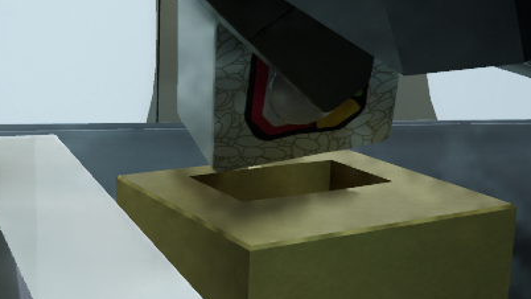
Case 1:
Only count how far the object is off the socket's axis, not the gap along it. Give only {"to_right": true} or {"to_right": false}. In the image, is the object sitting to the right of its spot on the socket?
{"to_right": false}
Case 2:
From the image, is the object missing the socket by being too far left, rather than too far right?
Yes
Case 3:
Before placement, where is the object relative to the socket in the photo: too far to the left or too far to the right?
It's too far to the left.
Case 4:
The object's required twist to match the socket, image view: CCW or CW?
CCW
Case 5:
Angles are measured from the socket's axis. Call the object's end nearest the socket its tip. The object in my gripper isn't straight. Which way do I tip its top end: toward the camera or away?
Away from the camera.
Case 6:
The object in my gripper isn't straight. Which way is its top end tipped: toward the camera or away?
Toward the camera.
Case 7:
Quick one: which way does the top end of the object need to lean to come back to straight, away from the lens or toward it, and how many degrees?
Away from the lens, 20°
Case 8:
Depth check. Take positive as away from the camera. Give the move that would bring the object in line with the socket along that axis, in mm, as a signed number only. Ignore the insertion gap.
+10.9
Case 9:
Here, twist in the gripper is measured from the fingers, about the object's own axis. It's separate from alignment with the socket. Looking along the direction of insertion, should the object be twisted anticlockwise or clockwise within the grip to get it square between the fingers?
anticlockwise
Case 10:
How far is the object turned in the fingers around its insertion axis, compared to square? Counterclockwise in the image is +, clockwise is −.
-11°
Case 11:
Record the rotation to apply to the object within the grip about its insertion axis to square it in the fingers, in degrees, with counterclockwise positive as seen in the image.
+11°
